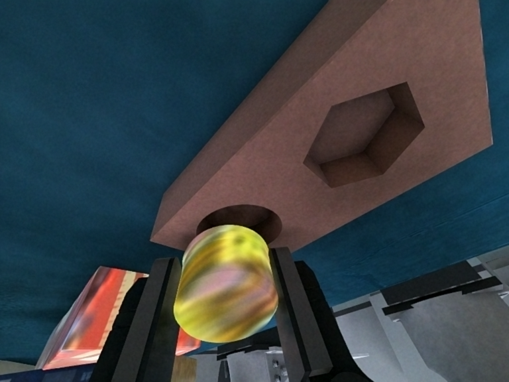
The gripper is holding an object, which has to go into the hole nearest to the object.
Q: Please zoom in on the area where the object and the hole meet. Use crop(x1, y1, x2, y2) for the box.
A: crop(110, 162, 330, 382)
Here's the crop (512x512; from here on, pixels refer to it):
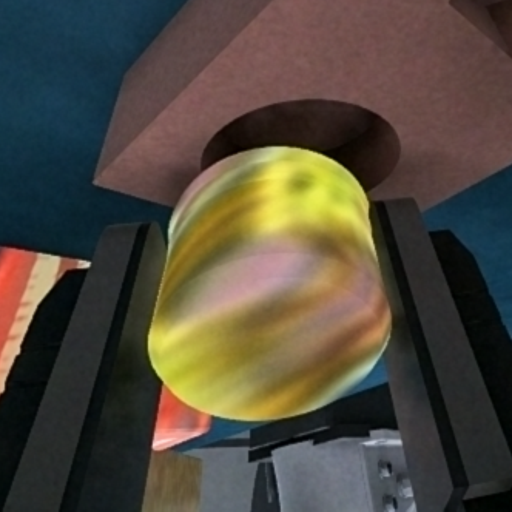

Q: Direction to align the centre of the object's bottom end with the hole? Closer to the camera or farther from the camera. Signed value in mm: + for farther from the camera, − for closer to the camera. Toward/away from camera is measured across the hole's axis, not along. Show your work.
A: Leading end at (271, 225), hole at (302, 164)
Gap along the axis ≈ 8.9 mm
Pushed straight in, it lands at (271, 182)
Its miss has a component of 15.8 px farther from the camera
Scale that way ≈ 2.89 px/mm
Offset = 15.8 / 2.89 = 5.5 mm
=> -5.5

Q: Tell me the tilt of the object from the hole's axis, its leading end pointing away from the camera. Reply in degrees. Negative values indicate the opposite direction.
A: +20

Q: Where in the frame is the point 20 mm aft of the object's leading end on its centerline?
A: (271, 330)

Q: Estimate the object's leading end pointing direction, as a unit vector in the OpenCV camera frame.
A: [-0.13, -0.41, 0.90]

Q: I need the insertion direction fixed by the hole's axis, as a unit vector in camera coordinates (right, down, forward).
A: [-0.11, -0.71, 0.70]
